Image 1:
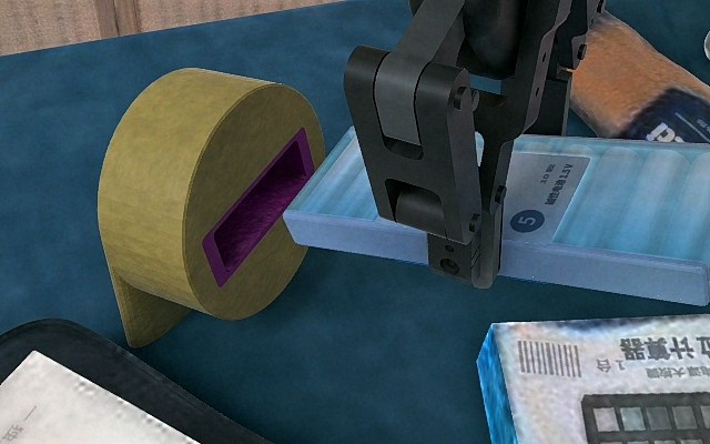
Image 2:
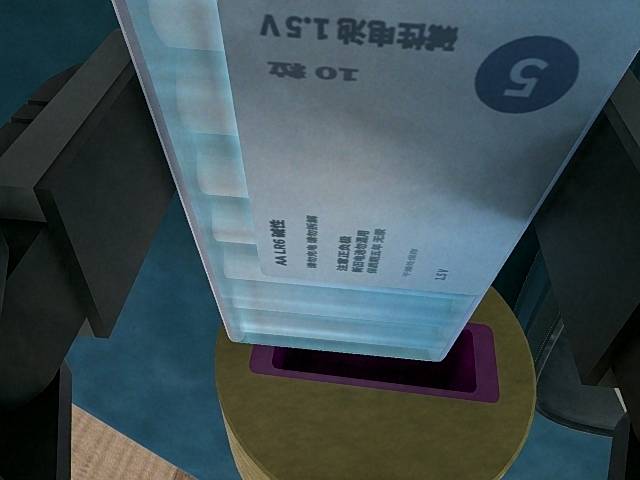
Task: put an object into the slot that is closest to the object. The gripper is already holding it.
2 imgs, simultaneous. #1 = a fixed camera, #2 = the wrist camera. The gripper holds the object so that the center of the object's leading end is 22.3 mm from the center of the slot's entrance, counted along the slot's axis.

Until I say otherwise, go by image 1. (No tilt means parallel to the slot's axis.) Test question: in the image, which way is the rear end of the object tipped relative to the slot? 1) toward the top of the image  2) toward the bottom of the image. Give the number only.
1
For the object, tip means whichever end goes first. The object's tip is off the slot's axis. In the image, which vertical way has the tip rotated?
Down
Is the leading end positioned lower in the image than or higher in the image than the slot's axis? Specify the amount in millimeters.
higher, 13.9 mm
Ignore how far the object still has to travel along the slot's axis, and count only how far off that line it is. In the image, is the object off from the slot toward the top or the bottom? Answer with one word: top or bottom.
top
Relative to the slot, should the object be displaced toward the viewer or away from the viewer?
Toward the viewer
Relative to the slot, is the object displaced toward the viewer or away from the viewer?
Away from the viewer
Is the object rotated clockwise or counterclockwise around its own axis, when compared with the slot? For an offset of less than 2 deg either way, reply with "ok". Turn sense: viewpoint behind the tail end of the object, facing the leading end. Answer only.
ok
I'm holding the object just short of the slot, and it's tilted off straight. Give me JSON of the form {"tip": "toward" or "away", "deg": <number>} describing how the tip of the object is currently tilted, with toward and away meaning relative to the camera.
{"tip": "away", "deg": 8}
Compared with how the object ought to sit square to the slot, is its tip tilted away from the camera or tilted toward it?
Away from the camera
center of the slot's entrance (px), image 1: [263, 204]
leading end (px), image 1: [322, 182]
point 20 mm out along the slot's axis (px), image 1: [305, 215]
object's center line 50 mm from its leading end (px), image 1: [437, 192]
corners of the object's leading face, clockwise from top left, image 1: [349, 124], [361, 154], [294, 245], [278, 214]
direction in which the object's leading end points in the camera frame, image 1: [-0.82, -0.10, 0.56]
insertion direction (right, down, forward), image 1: [-0.86, -0.23, 0.45]
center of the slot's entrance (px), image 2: [374, 347]
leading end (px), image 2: [337, 325]
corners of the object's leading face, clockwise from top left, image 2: [239, 288], [441, 307], [442, 363], [229, 343]
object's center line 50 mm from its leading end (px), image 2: [349, 219]
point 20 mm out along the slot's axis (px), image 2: [383, 310]
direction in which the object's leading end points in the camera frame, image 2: [-0.01, 0.51, 0.86]
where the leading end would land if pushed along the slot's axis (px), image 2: [332, 366]
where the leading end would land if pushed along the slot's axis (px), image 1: [274, 170]
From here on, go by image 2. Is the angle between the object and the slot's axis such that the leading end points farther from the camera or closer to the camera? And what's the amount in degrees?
farther, 10 deg
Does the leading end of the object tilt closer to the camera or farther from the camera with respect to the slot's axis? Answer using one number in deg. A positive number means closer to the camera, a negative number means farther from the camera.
-10
